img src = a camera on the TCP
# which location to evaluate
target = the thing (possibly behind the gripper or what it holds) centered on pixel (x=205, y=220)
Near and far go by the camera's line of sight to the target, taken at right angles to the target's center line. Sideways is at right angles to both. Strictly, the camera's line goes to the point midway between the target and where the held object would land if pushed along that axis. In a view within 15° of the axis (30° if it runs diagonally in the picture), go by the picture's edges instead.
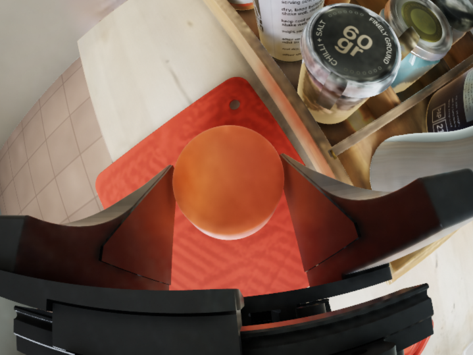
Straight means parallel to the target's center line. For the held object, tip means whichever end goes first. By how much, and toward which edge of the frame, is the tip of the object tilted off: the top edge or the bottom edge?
9° toward the bottom edge

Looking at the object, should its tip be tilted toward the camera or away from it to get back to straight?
toward

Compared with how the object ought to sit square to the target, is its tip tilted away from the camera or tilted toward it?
Away from the camera

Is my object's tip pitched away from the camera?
Yes.

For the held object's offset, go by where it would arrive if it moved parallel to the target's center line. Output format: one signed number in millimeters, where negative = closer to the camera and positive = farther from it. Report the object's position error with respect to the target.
-32

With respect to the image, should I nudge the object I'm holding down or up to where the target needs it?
down
